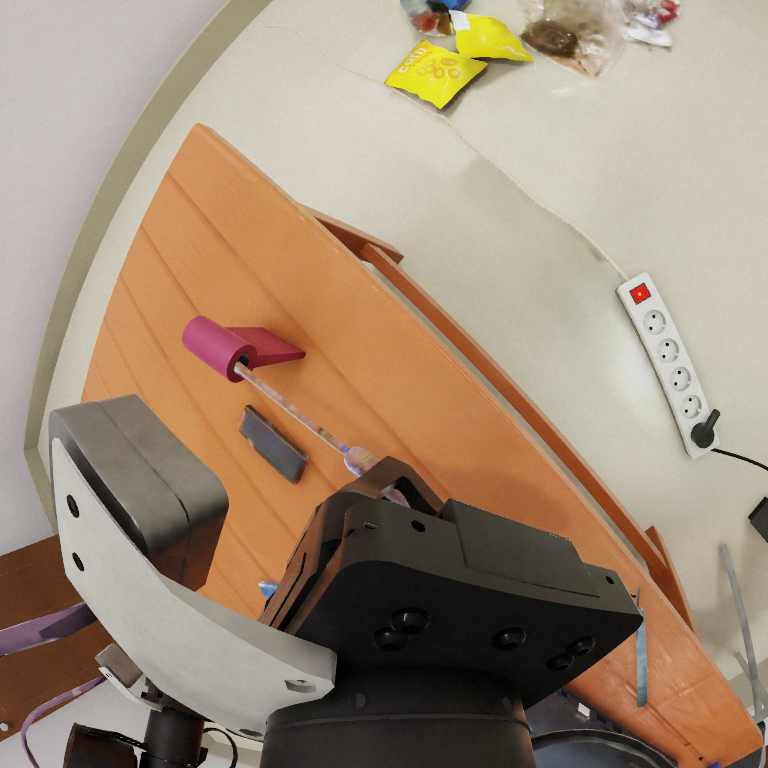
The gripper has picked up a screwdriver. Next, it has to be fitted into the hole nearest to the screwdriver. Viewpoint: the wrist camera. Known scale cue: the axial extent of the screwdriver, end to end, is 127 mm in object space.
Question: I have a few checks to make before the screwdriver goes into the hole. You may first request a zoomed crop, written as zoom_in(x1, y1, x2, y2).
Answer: zoom_in(190, 340, 290, 440)
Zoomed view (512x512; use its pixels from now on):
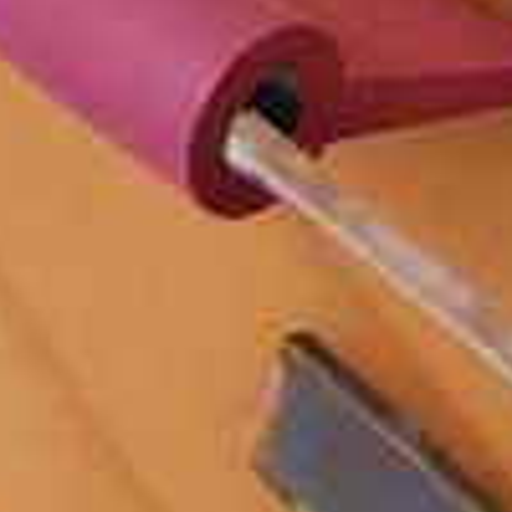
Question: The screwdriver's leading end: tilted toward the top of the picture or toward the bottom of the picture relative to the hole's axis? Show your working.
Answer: Leading end at [235, 131]
30 mm back along its center line: [446, 301]
If it were straight, that would be at [453, 278]
The difference has a component of 23.9 px toward the bottom of the picture
At about 11.09 px/mm, that's 23.9 / 11.09 = 2.2 mm
Its back end leans asin(2.2 / 30) = 4° that way, so its leading end points toward the top of the picture
Answer: Up
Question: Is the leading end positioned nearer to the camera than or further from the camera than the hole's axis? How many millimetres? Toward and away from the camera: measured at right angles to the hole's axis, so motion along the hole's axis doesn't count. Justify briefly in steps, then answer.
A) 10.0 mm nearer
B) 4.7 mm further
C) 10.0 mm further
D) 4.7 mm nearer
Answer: Leading end at [235, 131], hole at [268, 123]
Gap along the axis ≈ 0.7 mm
Pushed straight in, it lands at [231, 128]
Its miss has a component of 29.0 px nearer to the camera
Scale that way ≈ 6.16 px/mm
Offset = 29.0 / 6.16 = 4.7 mm
Answer: D
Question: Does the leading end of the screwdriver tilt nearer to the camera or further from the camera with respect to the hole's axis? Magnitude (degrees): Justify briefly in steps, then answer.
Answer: Leading end at [235, 131]
30 mm back along its center line: [446, 301]
If it were straight, that would be at [453, 278]
The difference has a component of 7.5 px further from the camera
At about 5.63 px/mm, that's 7.5 / 5.63 = 1.3 mm
Its back end leans asin(1.3 / 30) = 2° that way, so its leading end points nearer to the camera
Answer: Nearer, 2°
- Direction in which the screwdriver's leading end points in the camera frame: [-0.80, -0.53, 0.28]
